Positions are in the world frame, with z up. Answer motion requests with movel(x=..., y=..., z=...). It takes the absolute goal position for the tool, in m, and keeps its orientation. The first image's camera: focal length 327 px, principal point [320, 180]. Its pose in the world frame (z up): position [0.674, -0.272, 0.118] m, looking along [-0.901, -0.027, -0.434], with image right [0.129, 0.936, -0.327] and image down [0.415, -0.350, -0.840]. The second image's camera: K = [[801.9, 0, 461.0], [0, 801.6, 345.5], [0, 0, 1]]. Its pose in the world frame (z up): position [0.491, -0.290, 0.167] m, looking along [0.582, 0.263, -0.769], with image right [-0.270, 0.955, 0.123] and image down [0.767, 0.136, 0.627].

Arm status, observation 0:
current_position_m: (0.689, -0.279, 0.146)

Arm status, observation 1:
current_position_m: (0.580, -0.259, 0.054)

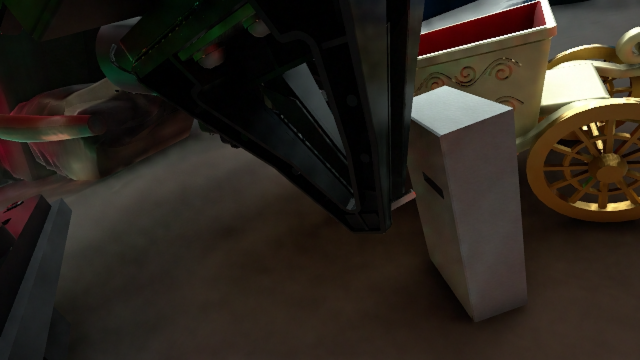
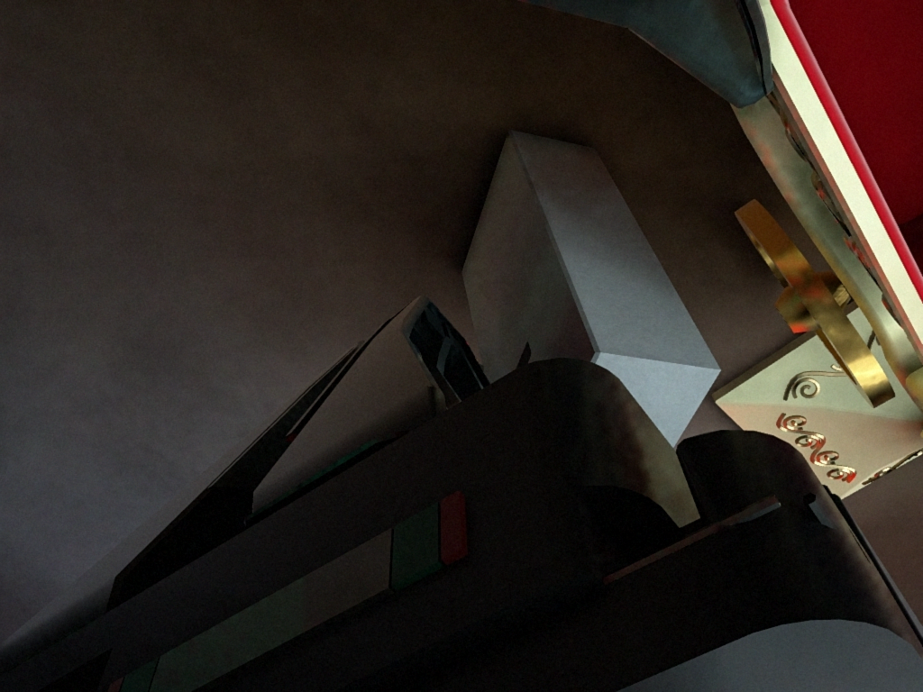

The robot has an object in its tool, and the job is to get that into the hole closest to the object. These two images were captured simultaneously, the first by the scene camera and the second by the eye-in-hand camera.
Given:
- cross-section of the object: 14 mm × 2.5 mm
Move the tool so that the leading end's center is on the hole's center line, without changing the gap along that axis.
movel(x=0.580, y=-0.259, z=0.054)
